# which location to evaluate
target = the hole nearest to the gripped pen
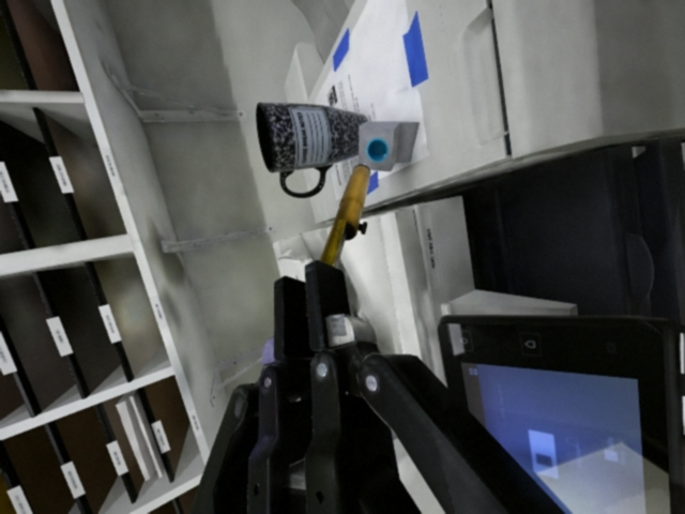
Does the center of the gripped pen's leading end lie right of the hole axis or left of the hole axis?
left

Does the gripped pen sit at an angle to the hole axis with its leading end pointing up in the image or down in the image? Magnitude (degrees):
1.2° up

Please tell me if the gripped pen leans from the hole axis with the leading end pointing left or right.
left

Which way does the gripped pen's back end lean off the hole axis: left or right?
right

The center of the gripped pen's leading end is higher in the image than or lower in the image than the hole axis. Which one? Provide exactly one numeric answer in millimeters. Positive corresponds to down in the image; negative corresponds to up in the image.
9
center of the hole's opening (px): (377, 150)
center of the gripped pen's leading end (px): (363, 165)
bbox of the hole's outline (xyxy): [367, 139, 386, 160]
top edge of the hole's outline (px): (378, 139)
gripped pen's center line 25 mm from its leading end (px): (360, 175)
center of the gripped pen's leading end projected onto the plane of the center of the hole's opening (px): (370, 158)
